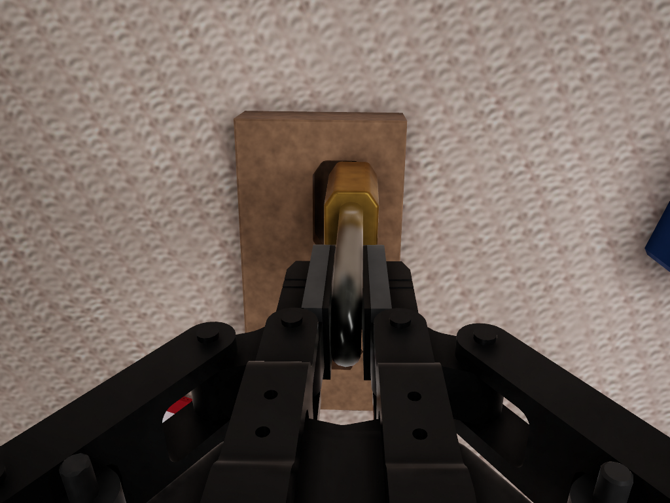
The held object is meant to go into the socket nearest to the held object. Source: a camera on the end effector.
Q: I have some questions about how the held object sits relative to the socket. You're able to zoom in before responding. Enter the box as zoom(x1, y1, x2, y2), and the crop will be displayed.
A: zoom(220, 90, 500, 370)
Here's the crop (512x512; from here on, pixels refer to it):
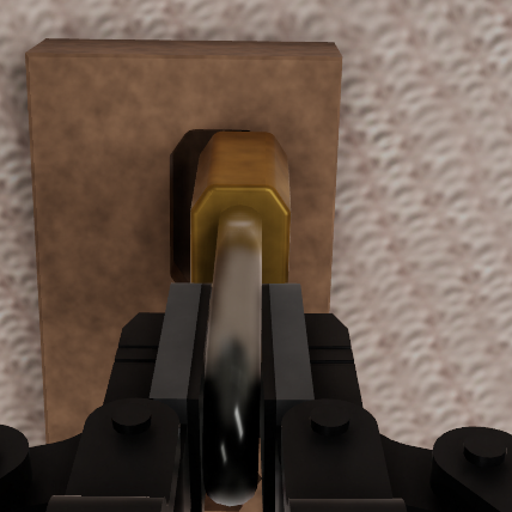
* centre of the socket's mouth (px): [219, 218]
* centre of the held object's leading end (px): [242, 210]
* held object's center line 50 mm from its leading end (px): [237, 322]
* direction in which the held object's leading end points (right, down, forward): [0.05, -0.46, 0.89]
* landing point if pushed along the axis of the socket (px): [242, 206]
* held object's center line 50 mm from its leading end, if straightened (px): [240, 292]
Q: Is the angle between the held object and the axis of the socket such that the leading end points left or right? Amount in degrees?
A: 0°
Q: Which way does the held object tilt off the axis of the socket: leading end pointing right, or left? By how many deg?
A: 0°
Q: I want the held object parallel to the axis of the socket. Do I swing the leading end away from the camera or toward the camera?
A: away
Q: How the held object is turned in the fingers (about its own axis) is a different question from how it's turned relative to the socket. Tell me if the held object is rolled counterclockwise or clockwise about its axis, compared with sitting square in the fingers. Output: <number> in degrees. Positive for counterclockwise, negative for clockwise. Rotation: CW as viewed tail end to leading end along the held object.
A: -1
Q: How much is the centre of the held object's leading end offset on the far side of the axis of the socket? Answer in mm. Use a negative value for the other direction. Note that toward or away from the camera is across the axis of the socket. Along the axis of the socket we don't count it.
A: -2.9
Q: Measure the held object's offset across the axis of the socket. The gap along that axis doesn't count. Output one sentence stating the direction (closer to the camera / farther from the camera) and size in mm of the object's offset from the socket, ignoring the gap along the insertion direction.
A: The object is 2.9 mm closer to the camera.
